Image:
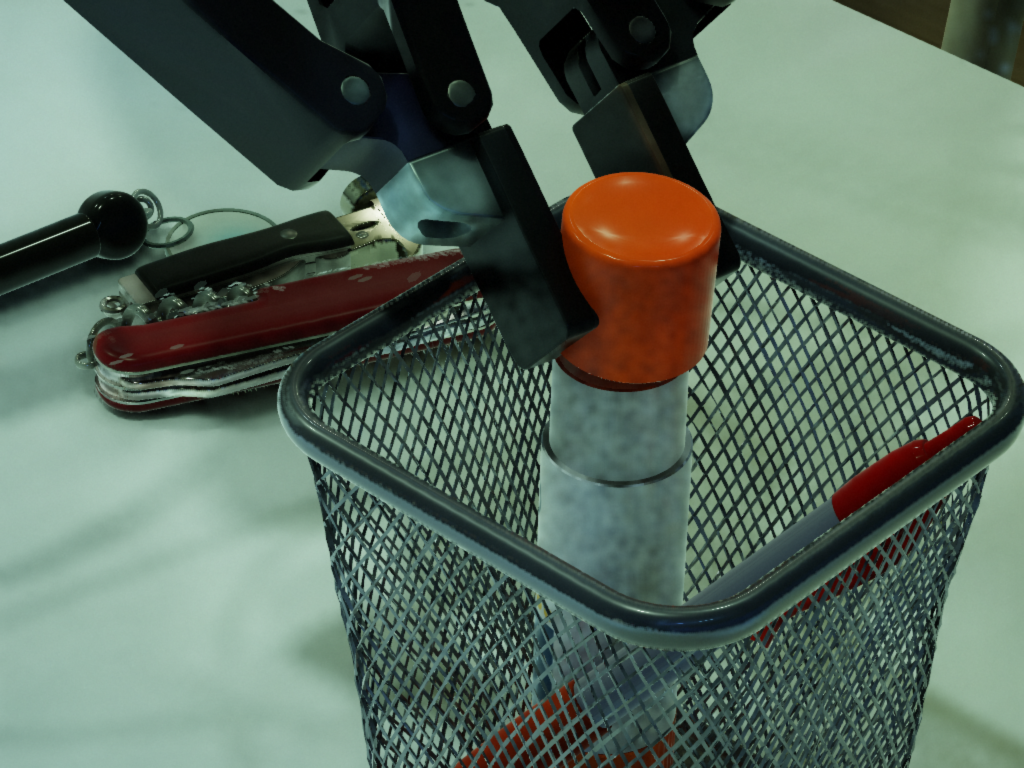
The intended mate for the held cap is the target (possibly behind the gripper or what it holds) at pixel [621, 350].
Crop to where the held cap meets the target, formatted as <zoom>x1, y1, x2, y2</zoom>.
<zoom>460, 210, 750, 500</zoom>
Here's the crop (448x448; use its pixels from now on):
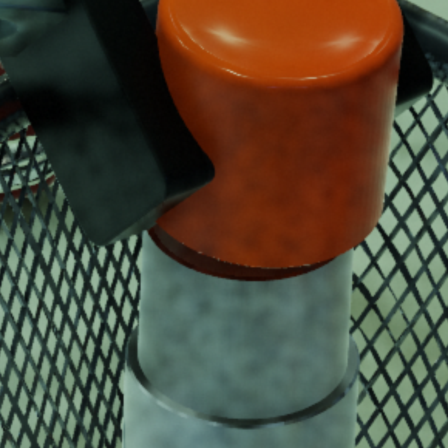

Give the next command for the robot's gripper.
Swing the held cap's tail end 3° to the left and 3° away from the viewer, pivoting on its lower end. Shift the held cap 1 mm to the left and 1 mm away from the viewer. Then guide it straight on.

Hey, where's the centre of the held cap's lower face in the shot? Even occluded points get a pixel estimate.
x=261, y=192

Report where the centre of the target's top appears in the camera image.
x=249, y=217

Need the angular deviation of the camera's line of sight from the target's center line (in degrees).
54

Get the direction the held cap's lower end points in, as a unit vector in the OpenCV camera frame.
[-0.07, 0.78, 0.63]

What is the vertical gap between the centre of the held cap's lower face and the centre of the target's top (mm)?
4

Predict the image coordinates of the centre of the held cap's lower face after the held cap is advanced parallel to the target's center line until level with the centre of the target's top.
x=259, y=224
